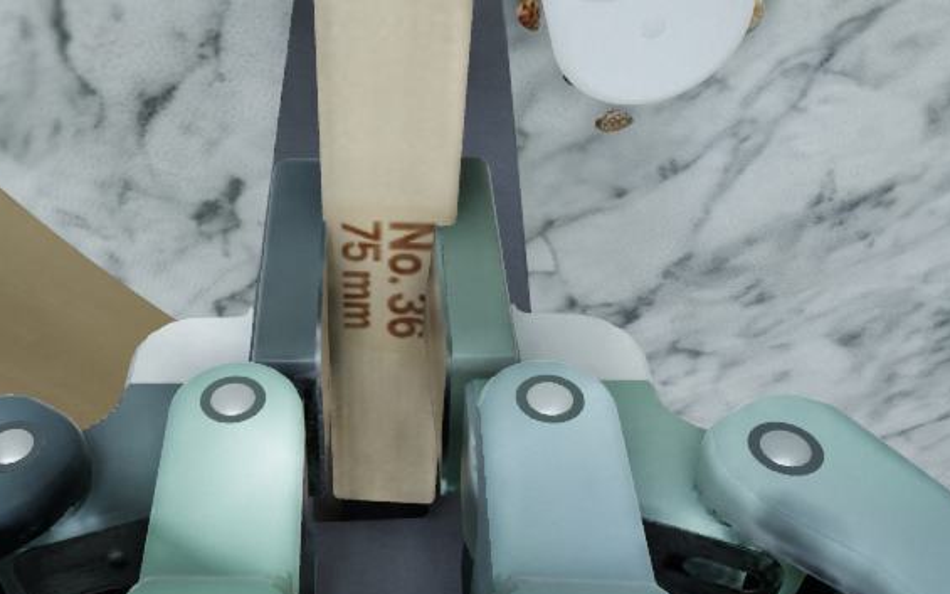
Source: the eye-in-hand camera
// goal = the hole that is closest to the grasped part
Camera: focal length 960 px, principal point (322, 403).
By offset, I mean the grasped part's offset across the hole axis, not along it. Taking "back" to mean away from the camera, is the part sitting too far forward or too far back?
too far forward
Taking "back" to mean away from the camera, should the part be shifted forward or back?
back
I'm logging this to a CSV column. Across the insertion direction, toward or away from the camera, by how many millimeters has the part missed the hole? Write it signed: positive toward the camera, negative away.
3.7
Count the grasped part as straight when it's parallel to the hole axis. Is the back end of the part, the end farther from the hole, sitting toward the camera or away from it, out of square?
Away from it
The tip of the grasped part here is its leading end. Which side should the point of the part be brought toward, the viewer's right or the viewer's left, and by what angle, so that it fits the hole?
The viewer's right, 11°
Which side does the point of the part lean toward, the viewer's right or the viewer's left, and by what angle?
The viewer's left, 11°
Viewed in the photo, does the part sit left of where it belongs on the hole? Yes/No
No
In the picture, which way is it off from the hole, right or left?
right
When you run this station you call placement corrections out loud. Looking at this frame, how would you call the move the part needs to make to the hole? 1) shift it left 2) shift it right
1
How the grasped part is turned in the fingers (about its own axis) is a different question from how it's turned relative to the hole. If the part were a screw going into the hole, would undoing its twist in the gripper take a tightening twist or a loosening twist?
It would take a loosening twist of 4 degrees.
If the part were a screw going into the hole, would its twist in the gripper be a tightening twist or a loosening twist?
It would be a tightening twist of 4 degrees.
